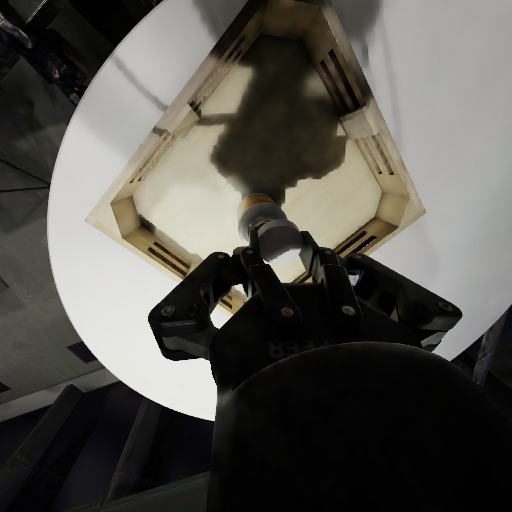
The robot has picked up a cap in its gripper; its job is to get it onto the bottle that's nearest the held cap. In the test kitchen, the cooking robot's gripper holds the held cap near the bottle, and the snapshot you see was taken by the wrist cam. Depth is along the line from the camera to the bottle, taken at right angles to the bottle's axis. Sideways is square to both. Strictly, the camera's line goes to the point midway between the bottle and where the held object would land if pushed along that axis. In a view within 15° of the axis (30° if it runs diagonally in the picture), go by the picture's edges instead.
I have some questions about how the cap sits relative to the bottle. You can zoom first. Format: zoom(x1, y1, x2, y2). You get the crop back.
zoom(230, 190, 330, 290)
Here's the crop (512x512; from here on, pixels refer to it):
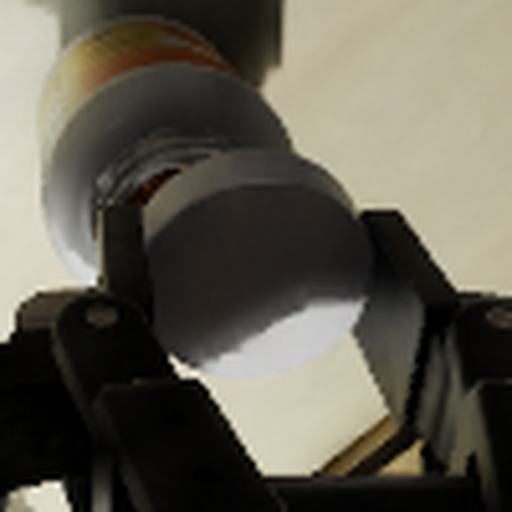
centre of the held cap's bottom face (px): (245, 252)
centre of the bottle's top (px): (193, 243)
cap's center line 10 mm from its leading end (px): (253, 285)
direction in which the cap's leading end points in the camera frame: [-0.04, -0.62, 0.78]
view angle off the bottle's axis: 23°
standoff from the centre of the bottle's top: 17 mm
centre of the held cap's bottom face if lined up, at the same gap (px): (208, 277)
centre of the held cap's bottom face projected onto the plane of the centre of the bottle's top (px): (227, 220)
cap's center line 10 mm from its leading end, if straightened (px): (258, 274)
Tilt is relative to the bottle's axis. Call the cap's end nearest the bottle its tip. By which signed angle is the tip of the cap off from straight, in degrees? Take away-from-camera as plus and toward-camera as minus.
-9°
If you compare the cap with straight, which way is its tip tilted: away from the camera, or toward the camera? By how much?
Toward the camera, 9 degrees
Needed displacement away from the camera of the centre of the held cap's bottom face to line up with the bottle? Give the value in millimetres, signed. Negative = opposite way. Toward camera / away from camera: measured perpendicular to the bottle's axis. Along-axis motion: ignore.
1
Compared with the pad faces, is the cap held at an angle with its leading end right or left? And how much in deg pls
0°
